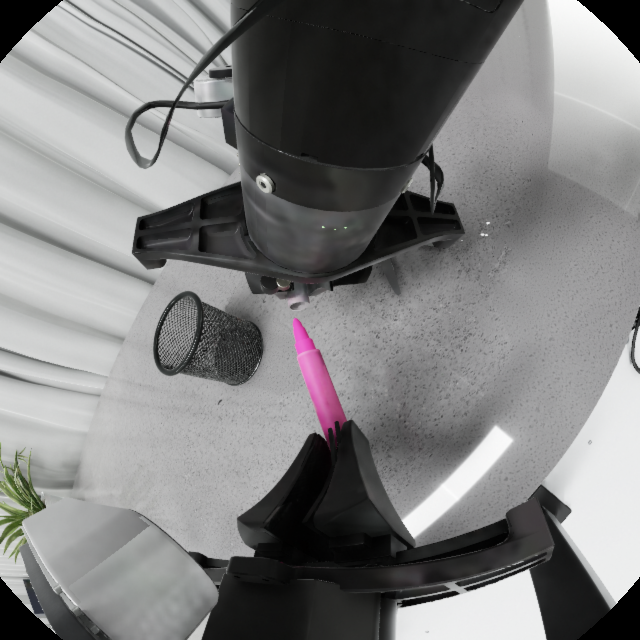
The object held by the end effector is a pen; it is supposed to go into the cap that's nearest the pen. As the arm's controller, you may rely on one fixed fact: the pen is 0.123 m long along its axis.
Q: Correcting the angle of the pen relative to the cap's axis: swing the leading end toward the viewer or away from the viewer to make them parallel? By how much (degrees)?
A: 1° toward

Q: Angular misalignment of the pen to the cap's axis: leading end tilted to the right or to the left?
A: Left

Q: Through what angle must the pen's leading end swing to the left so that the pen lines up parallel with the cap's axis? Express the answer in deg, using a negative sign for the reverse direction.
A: -11

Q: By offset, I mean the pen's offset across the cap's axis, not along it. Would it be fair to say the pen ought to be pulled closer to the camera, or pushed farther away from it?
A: pushed

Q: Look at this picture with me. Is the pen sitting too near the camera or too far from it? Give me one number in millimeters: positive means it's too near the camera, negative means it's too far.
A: +11.5 mm

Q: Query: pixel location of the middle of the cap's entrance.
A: (299, 306)

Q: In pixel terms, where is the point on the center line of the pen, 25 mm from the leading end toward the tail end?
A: (307, 354)

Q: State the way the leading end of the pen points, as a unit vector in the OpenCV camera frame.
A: [-0.34, -0.87, 0.37]

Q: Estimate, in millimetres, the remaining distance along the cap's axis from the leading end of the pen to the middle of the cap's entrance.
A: 13.3 mm

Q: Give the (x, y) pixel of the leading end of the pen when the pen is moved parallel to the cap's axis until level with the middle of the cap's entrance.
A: (292, 299)

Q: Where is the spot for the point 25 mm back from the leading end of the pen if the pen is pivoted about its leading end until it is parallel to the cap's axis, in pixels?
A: (300, 356)
